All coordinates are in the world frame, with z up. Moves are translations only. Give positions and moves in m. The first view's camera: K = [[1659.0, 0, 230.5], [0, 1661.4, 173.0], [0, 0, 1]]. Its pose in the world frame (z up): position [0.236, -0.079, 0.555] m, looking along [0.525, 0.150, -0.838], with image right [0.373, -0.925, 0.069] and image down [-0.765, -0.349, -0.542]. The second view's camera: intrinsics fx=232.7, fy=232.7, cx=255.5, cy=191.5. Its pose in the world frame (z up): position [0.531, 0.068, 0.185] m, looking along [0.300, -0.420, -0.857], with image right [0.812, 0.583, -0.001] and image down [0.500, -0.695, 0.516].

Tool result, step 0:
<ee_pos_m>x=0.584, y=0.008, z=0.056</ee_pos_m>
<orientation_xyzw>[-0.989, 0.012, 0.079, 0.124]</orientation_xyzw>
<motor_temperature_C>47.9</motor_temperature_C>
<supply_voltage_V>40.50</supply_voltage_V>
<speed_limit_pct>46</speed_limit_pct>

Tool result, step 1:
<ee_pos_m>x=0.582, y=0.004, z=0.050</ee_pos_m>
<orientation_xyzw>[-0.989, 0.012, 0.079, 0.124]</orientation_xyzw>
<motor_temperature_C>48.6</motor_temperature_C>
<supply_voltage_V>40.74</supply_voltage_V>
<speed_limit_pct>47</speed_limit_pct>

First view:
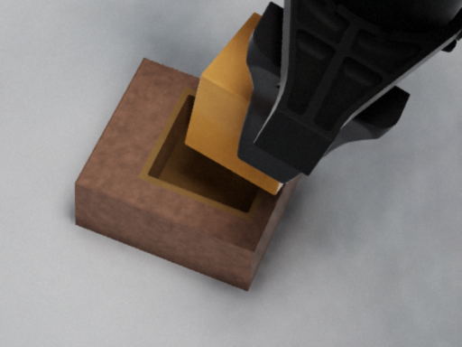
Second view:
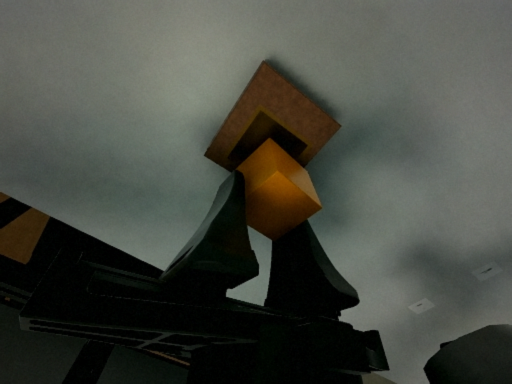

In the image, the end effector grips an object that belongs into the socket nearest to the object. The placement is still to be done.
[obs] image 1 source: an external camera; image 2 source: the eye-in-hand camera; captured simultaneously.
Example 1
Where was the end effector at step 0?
x=0.584, y=0.008, z=0.056
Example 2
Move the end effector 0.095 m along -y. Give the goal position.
x=0.582, y=-0.091, z=0.050
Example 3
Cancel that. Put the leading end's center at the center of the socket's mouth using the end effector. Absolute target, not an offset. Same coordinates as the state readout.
x=0.572, y=0.015, z=0.046
